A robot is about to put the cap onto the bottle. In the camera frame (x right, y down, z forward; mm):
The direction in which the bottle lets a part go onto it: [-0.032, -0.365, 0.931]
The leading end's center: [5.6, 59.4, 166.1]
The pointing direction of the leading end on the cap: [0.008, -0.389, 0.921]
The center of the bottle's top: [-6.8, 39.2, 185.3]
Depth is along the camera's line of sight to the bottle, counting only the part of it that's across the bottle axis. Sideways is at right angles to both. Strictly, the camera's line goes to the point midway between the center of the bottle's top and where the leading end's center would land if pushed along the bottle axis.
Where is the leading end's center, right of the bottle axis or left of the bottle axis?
right

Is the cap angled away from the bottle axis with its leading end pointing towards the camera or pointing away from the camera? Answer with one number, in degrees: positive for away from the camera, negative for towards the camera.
-1

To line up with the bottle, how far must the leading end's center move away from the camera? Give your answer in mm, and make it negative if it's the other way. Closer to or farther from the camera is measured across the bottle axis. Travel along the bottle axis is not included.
-12.2

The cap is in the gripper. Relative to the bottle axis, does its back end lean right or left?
left
